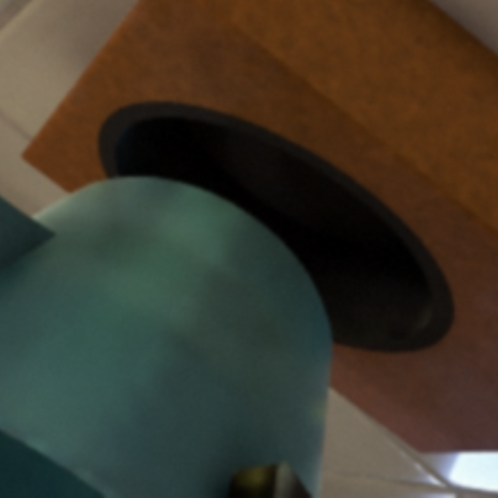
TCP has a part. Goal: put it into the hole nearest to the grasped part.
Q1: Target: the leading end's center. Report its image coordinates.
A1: (182, 303)
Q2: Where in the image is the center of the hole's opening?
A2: (264, 236)
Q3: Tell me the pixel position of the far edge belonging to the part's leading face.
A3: (134, 385)
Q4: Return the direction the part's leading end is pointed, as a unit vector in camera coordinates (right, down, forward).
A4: [0.41, -0.53, 0.74]
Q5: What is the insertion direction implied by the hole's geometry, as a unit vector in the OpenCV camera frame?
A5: [0.51, -0.76, 0.41]
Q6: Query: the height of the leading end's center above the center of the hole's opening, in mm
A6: 23
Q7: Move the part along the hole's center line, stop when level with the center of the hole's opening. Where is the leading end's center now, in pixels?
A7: (239, 212)
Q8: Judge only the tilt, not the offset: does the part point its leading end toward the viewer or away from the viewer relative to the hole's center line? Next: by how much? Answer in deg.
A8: 23° away
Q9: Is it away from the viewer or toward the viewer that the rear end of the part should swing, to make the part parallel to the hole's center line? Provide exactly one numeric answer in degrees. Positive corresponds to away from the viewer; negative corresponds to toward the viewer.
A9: 23
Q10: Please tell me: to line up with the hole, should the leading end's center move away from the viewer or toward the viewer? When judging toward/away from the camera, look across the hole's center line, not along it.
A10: Away
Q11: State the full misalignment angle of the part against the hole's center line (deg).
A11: 23
